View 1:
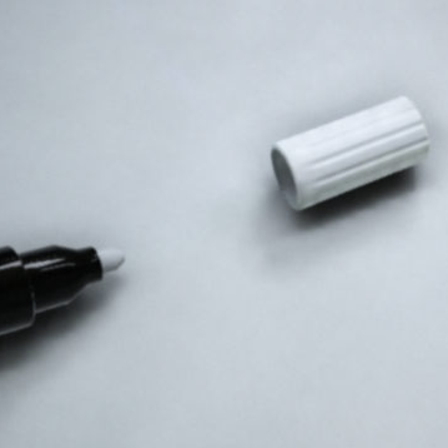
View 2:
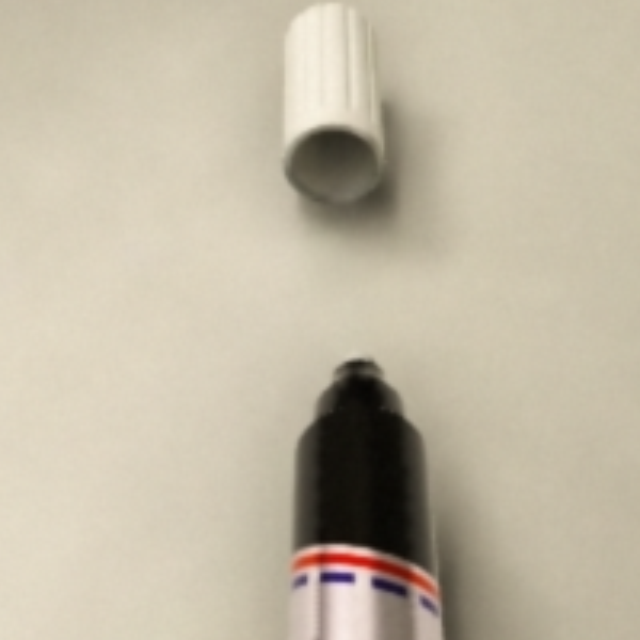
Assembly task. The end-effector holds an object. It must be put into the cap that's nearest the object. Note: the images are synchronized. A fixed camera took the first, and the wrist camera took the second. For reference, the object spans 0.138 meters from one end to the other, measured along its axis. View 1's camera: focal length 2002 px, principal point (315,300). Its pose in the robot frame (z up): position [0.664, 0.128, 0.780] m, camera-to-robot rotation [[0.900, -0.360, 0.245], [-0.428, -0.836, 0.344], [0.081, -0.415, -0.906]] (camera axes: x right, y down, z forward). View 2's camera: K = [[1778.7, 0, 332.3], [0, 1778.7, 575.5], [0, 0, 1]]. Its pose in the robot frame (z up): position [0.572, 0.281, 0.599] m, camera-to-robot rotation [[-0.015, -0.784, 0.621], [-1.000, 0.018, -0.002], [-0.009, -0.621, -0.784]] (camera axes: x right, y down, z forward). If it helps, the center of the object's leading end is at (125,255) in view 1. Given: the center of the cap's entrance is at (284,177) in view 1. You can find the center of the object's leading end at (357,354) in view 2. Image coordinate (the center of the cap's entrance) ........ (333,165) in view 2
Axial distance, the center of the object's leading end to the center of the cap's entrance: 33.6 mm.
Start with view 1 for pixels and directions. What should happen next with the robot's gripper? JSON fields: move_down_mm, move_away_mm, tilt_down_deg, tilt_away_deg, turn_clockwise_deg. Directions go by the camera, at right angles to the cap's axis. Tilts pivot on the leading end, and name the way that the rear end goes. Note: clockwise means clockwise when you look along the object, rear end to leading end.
{"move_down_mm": -2.9, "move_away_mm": -0.7, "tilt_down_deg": 5, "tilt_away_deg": 10, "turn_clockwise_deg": 0}
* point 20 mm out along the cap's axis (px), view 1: (187,214)
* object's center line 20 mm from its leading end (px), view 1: (24,284)
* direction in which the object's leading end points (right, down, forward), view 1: [0.87, -0.27, 0.41]
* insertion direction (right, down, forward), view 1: [0.90, -0.36, 0.25]
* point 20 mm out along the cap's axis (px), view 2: (336,268)
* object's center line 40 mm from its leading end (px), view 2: (364,567)
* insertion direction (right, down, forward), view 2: [-0.02, -0.78, 0.62]
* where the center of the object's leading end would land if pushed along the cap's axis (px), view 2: (351,176)
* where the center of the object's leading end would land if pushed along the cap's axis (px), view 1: (289,192)
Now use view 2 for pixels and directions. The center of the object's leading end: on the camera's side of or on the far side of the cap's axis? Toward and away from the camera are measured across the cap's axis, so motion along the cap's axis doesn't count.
far side
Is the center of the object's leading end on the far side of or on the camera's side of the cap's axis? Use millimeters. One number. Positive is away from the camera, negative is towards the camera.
+1.9
